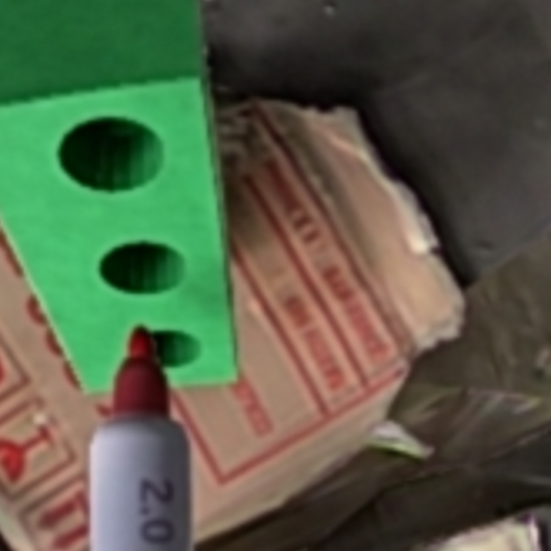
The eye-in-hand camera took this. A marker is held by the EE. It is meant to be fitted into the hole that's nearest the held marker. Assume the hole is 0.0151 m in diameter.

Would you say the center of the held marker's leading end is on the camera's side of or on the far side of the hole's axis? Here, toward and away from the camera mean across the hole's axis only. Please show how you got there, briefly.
Leading end at [140, 324], hole at [143, 269]
Gap along the axis ≈ 10.0 mm
Pushed straight in, it lands at [140, 276]
Its miss has a component of 6.7 px away from the camera
Scale that way ≈ 3.47 px/mm
Offset = 6.7 / 3.47 = 1.9 mm
=> Far side

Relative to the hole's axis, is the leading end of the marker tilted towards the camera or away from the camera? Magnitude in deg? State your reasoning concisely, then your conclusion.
If it were straight, the marker would be seen about 57° from end-on
It's seen about 73° from end-on
Its rear end leans 73 - 57 = 16° away from the camera, so its leading end points towards the camera
=> Towards, 16 deg

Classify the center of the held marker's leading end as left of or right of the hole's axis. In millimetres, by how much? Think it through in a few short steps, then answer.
Leading end at [140, 324], hole at [143, 269]
Gap along the axis ≈ 10.0 mm
Pushed straight in, it lands at [140, 276]
Its miss has a component of 2.1 px left
Scale that way ≈ 5.87 px/mm
Offset = 2.1 / 5.87 = 0.4 mm
=> Left, 0.4 mm

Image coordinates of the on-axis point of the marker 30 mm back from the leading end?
[142, 507]

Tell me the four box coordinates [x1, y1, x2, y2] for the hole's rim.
[98, 241, 187, 294]

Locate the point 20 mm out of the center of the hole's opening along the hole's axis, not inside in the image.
[142, 372]

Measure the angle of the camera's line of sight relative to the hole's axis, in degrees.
53 deg

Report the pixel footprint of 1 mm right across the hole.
5.9

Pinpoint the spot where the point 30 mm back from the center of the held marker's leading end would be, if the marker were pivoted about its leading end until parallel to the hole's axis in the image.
[139, 497]

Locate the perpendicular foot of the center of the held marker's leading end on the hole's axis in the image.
[142, 318]

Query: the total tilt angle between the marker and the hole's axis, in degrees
15 deg
